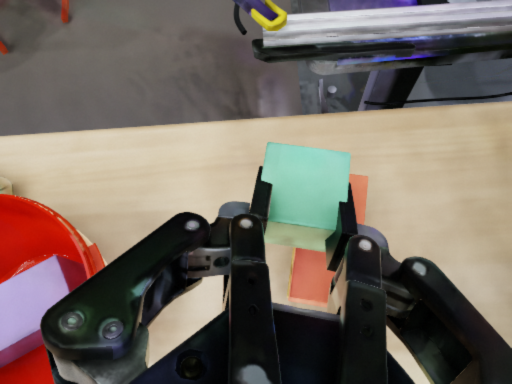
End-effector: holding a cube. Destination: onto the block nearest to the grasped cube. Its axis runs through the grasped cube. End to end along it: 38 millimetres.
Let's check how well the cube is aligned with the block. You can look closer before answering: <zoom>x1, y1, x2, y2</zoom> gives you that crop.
<zoom>120, 84, 420, 384</zoom>
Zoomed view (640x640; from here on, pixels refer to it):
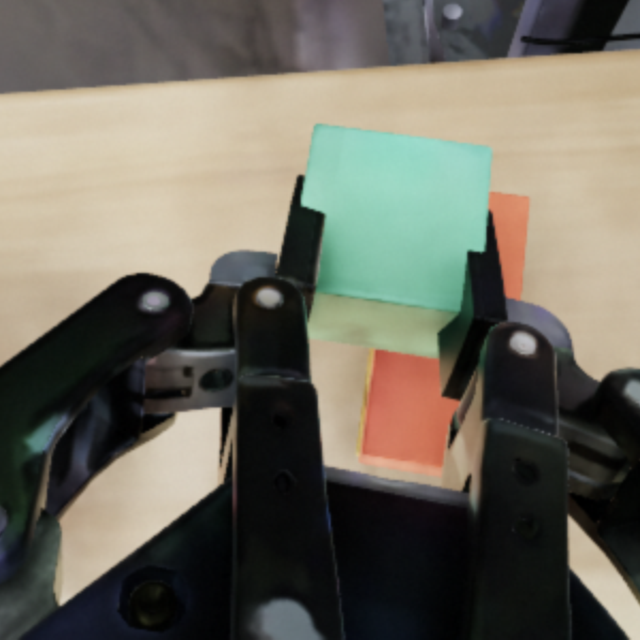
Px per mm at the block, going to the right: 3.8
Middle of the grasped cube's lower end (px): (372, 275)
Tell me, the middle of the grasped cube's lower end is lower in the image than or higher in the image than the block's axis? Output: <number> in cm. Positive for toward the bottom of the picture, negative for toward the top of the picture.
-0.45
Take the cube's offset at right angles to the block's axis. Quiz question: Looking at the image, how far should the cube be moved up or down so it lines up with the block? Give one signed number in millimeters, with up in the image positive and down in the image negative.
-4.5 mm
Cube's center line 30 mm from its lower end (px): (387, 230)
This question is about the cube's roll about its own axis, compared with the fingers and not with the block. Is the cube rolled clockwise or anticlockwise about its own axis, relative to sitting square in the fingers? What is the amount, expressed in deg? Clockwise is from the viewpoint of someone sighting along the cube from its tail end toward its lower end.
Anticlockwise, 1°
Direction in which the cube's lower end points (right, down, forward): [-0.01, 0.36, 0.93]
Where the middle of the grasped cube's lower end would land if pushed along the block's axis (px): (368, 303)
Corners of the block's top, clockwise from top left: (399, 177), (531, 195), (508, 479), (360, 454)
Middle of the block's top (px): (450, 318)
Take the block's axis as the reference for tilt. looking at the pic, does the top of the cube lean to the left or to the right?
right
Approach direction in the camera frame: [0.05, 0.34, 0.94]
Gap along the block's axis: 2.67 cm
